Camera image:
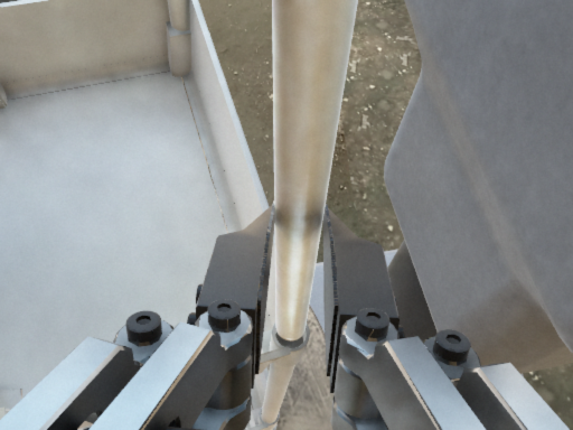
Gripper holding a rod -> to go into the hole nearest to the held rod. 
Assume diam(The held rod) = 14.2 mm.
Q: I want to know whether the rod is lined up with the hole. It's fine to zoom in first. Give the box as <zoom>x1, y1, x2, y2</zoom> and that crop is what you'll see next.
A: <zoom>240, 260, 360, 380</zoom>
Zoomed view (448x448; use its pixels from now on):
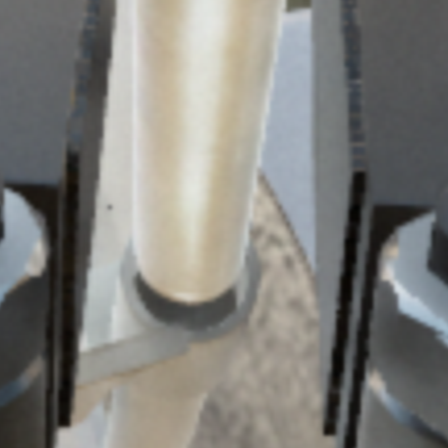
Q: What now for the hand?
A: Swing the rod's back end 2.9 degrees to the right, pivoting on its leading end. Move the rod 0.9 mm to the right and 1.9 mm toward the viewer. Then slide it straight in.
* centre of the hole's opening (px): (191, 272)
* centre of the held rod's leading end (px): (190, 249)
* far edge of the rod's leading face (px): (203, 196)
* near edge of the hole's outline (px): (176, 328)
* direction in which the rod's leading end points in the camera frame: [-0.01, 0.47, 0.88]
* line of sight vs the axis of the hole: 17.2 degrees
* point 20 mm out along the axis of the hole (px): (204, 223)
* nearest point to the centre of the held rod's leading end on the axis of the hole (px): (193, 264)
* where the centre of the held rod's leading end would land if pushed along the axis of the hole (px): (188, 256)
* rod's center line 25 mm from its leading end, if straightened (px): (206, 184)
